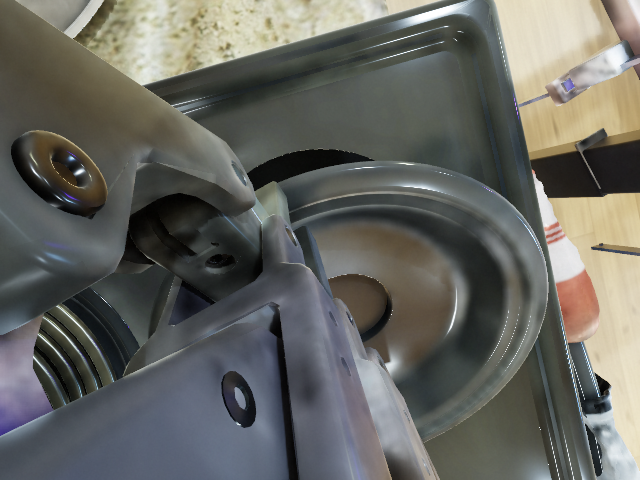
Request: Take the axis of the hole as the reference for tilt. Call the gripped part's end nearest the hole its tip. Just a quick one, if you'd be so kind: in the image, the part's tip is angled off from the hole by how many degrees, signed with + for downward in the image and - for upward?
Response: -26°
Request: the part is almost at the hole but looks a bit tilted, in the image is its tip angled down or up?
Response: its tip is angled up.
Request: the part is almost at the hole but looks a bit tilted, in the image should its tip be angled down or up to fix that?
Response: its tip should be angled down.
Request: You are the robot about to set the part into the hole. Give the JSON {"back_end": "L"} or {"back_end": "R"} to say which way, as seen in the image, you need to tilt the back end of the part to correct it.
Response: {"back_end": "L"}
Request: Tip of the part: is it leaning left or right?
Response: Left.
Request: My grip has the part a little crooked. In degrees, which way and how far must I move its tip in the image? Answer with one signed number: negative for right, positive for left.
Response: -9°
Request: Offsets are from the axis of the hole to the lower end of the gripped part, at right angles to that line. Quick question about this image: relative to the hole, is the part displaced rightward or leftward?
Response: It's displaced rightward.
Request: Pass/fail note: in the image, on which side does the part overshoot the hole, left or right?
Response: Right
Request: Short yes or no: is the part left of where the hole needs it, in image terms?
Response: No
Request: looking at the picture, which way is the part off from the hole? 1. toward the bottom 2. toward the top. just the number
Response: 1
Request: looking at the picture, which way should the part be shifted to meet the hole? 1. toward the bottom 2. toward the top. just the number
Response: 2
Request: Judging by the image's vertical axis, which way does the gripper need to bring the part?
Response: Up
